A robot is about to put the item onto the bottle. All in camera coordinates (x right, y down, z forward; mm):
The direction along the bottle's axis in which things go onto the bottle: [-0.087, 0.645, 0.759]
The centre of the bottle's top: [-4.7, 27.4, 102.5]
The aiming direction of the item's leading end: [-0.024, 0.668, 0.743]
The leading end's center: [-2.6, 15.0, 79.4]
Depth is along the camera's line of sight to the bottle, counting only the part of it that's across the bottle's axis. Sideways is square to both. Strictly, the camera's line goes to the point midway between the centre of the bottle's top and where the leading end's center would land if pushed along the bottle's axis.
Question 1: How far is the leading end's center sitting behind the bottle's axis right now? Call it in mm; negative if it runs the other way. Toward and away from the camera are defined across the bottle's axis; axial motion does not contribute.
-5.5
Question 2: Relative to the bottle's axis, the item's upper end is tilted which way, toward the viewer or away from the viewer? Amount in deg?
Away, 1°
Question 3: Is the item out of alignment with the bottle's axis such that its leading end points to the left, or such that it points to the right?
Right
